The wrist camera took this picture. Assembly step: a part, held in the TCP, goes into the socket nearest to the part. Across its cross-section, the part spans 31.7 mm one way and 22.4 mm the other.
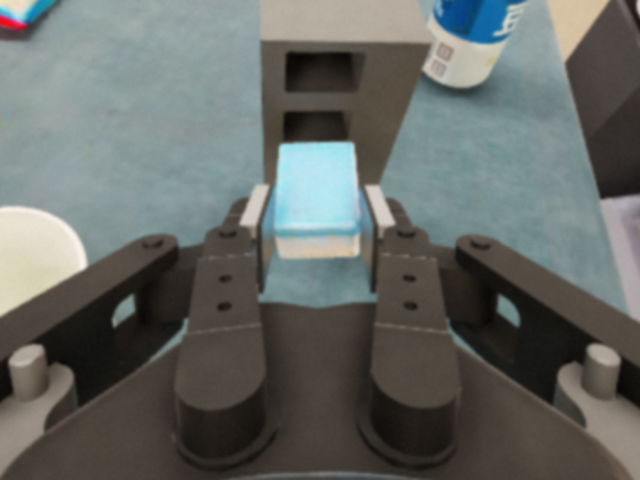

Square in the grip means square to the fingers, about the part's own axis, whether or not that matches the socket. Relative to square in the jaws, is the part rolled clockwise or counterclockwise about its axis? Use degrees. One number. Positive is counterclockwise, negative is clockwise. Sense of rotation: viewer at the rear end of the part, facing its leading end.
3

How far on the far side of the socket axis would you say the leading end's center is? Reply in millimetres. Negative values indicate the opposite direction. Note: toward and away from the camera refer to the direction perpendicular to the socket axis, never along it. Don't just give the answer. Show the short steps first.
Leading end at (317, 158), socket at (317, 126)
Gap along the axis ≈ 21.4 mm
Pushed straight in, it lands at (313, 121)
Its miss has a component of 5.8 px towards the camera
Scale that way ≈ 1.33 px/mm
Offset = 5.8 / 1.33 = 4.4 mm
Final answer: -4.4

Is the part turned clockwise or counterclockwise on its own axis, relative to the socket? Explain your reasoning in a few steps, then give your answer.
Across its leading end, its midline runs from (282, 159) to (353, 157)
Matched to the socket, that would run from (281, 156) to (352, 160)
So it's rolled about 7° counterclockwise
Final answer: Counterclockwise

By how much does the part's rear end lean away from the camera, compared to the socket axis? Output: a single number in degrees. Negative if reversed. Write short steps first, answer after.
Leading end at (317, 158)
30 mm back along its center line: (317, 215)
If it were straight, that would be at (323, 220)
The difference has a component of 4.4 px towards the camera
At about 1.16 px/mm, that's 4.4 / 1.16 = 3.8 mm
Its rear end leans asin(3.8 / 30) = 7° that way, so its leading end points away from the camera
Final answer: -7

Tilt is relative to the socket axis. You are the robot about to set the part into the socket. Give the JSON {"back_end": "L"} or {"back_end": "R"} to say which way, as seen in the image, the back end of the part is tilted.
{"back_end": "L"}

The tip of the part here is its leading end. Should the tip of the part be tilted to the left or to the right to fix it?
The tip should be tilted to the left.

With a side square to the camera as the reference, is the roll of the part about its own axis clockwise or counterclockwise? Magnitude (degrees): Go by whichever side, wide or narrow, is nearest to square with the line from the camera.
2 degrees counterclockwise

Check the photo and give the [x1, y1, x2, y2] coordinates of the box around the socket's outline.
[282, 110, 353, 141]

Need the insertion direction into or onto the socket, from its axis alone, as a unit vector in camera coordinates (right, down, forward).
[-0.09, -0.79, 0.61]

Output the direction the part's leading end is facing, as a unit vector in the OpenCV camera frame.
[-0.01, -0.71, 0.71]

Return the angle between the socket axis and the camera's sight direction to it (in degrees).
51

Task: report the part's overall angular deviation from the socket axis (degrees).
8
